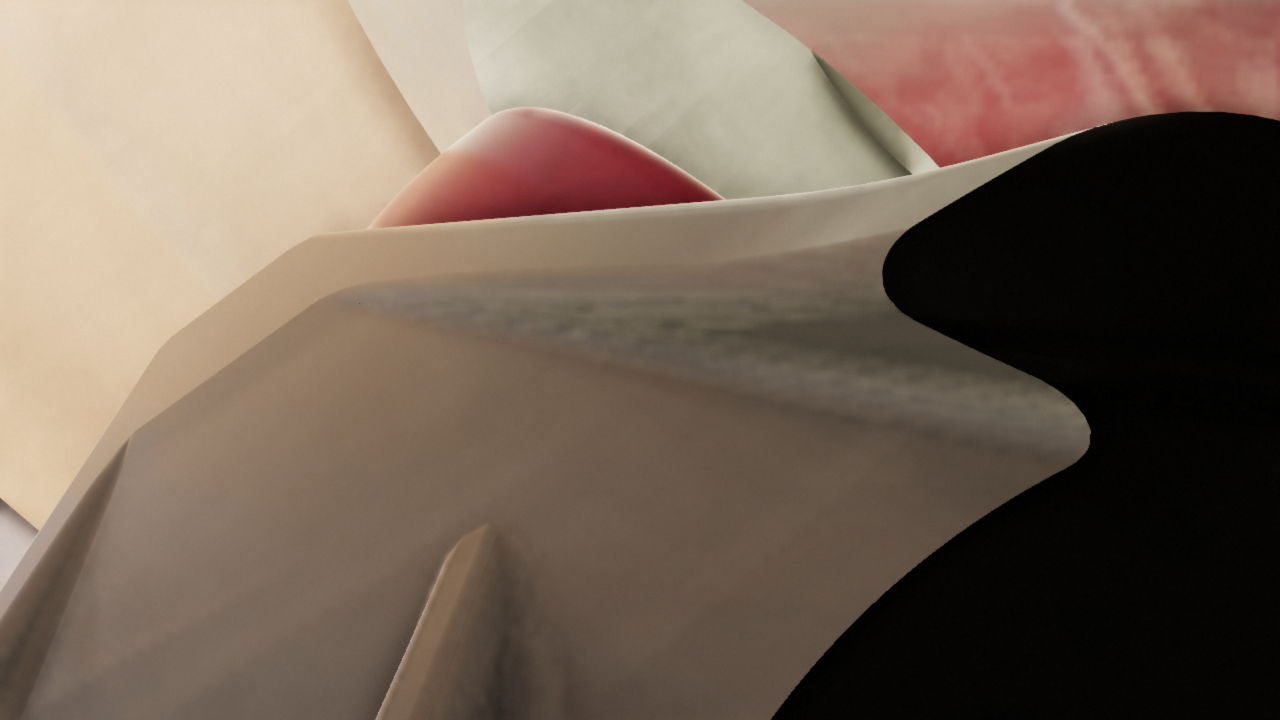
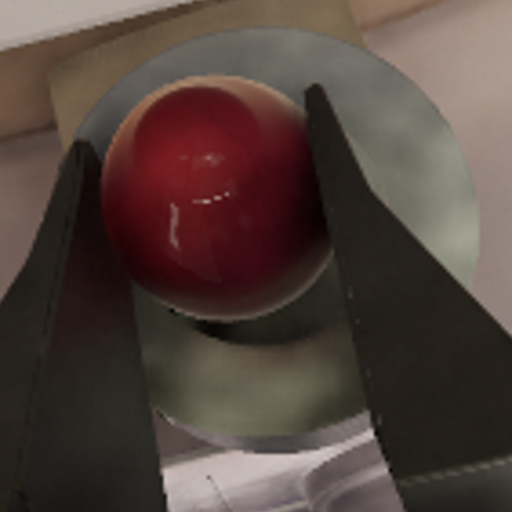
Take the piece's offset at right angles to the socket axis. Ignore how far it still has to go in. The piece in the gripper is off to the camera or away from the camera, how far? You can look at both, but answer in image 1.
Away from the camera, 5 mm.

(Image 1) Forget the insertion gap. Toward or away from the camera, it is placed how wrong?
Too far away from the camera

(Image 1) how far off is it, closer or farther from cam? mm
farther, 5 mm

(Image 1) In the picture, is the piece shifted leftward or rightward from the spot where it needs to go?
It's shifted rightward.

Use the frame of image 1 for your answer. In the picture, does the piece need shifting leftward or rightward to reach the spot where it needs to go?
It needs shifting leftward.

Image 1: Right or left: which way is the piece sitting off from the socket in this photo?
right

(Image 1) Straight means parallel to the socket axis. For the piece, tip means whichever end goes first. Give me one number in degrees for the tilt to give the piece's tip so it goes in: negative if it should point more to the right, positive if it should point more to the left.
-2°
